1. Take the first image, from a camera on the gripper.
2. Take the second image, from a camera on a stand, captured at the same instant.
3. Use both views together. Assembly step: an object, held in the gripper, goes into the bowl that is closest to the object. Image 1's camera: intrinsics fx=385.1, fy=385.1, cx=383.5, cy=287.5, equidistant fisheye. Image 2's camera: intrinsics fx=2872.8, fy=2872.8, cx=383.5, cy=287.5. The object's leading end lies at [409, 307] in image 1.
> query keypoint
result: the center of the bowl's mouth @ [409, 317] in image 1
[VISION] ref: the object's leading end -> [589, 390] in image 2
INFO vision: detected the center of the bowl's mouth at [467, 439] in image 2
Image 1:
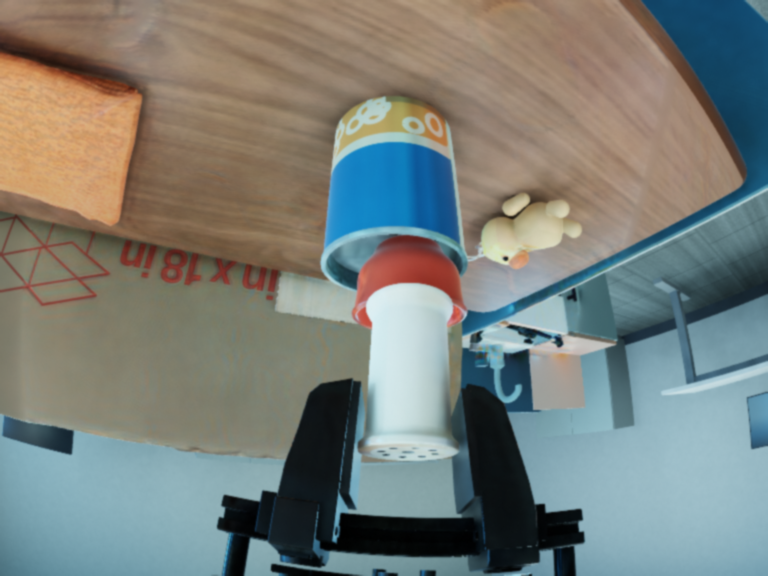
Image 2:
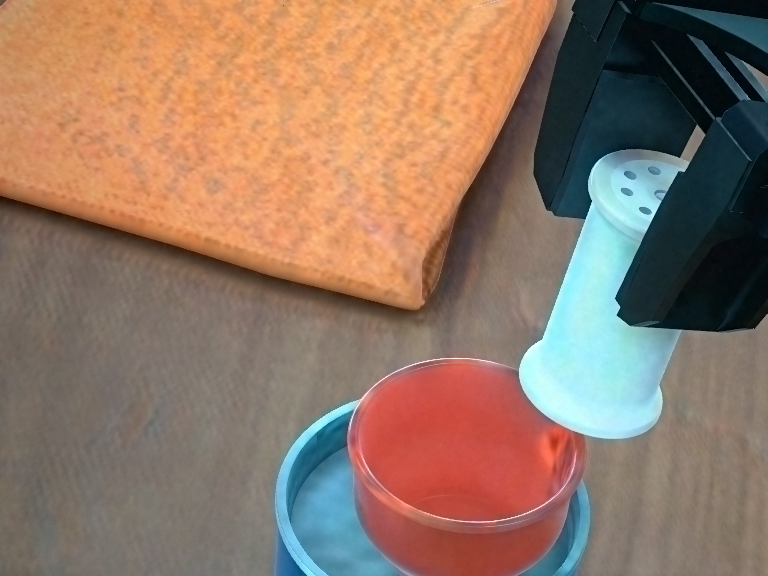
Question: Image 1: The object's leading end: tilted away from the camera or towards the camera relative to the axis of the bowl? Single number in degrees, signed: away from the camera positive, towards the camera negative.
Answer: +12
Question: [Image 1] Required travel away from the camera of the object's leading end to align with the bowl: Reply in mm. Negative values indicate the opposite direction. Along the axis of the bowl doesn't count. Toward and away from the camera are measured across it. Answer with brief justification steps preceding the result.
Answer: Image 1: leading end at [409, 307], bowl at [409, 317]
Image 2: leading end at [589, 390], bowl at [467, 439]
Let g be the gap along the axis, d the offset away from image 1's camera, and s the offset to the right in image 1
s ≈ 0.1 mm
In image 1 it looks -3.6 mm out along the axis: 0.95 g + 0.31 d = -3.6
In image 2 it looks 22.6 mm across the axis (right is positive): -0.86 d + 0.51 s = 22.6
Solving: g = 4.8 mm, d = -26.2 mm
=> +26.2
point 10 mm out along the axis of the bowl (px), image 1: [409, 341]
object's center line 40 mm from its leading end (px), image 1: [408, 423]
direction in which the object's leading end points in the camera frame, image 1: [0.04, -0.82, 0.56]
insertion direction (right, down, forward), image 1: [0.01, -0.92, 0.39]
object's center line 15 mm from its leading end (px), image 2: [612, 332]
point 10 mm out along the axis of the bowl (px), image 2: [472, 403]
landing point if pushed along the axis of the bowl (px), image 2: [586, 407]
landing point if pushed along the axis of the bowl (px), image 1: [409, 293]
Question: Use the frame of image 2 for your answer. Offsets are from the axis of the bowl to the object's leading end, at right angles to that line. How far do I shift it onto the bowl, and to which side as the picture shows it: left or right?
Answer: 22.2 mm to the left
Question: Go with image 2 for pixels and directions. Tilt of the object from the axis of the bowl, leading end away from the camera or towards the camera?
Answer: towards
